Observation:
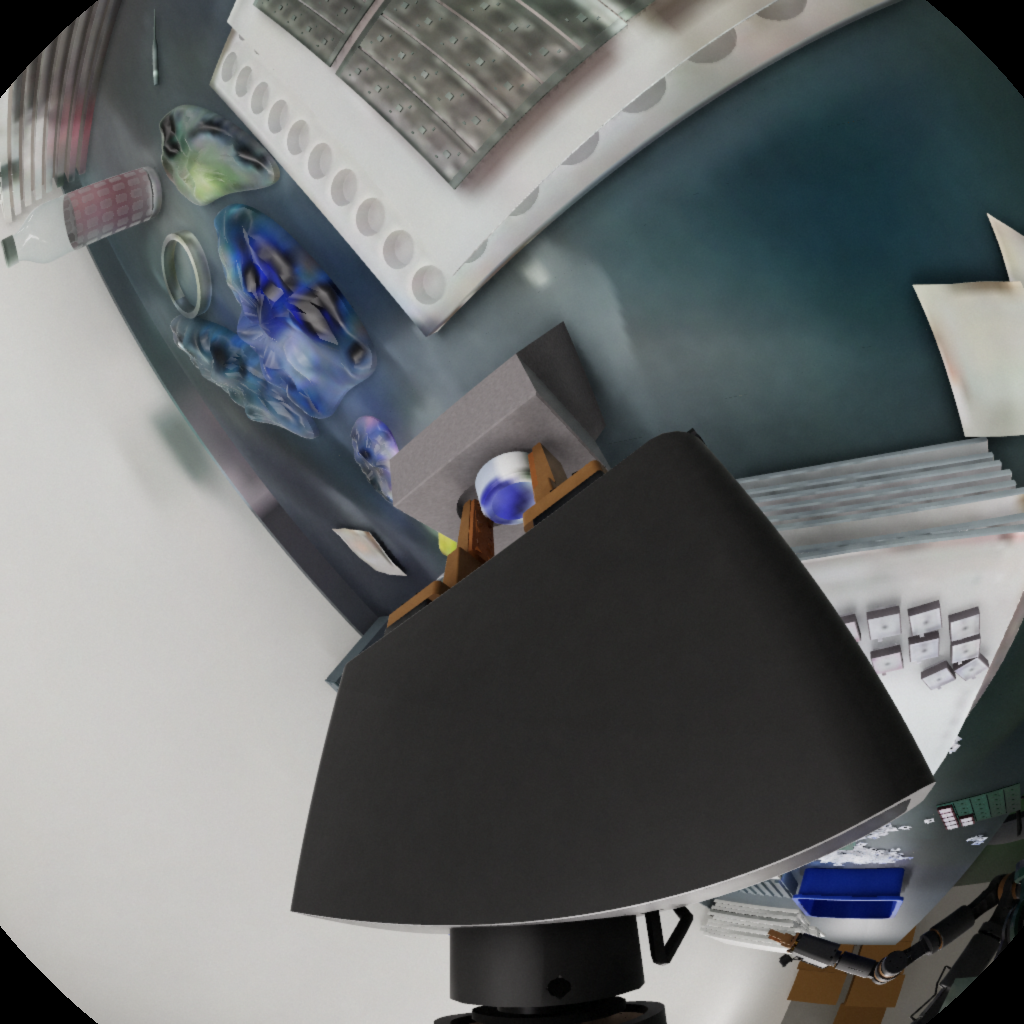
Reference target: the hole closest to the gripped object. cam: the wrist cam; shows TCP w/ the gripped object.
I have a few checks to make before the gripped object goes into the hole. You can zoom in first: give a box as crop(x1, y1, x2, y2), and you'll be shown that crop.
crop(440, 390, 620, 570)
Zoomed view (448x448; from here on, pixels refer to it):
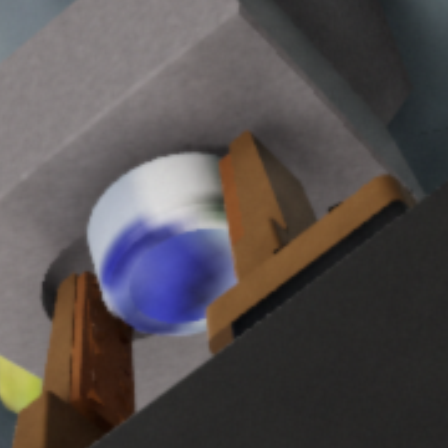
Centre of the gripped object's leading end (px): (175, 222)
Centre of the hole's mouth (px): (129, 284)
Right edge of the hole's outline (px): (213, 257)
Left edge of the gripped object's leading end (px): (90, 249)
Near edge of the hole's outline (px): (107, 224)
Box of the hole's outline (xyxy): [41, 218, 214, 343]
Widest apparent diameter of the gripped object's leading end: 178 px
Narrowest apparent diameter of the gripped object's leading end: 124 px
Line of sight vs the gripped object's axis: 46 deg
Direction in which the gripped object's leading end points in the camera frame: [-0.24, -0.73, 0.64]
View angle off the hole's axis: 48 deg
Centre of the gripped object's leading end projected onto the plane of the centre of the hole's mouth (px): (171, 211)

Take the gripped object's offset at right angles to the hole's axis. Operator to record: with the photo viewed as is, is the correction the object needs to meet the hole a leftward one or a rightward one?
Leftward

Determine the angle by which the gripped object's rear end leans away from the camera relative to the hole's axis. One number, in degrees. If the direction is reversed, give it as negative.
0

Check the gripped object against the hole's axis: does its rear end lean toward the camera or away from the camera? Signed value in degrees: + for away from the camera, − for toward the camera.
0

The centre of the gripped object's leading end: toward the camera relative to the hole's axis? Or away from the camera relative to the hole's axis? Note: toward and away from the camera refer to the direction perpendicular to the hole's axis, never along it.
Toward

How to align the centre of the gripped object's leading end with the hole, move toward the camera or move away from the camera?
Away
